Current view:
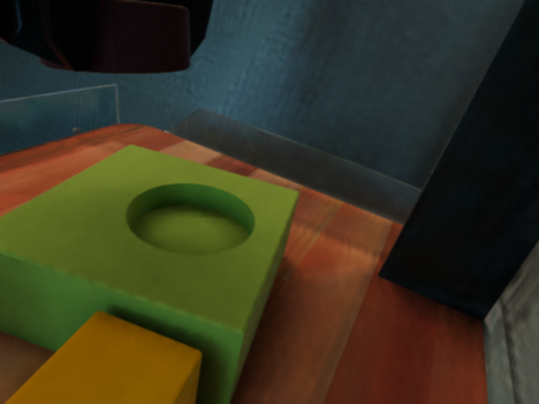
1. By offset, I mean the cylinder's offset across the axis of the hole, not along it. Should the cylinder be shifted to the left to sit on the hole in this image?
No

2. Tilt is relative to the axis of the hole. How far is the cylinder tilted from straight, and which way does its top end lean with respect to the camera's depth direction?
6.3 degrees, top end away from the camera

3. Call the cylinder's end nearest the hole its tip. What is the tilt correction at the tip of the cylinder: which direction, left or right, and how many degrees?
Left, 5.6°

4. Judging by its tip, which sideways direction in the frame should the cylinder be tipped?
Left

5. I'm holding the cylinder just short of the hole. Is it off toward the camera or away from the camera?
It's off away from the camera.

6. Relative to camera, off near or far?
Far

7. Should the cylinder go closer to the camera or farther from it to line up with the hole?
Closer
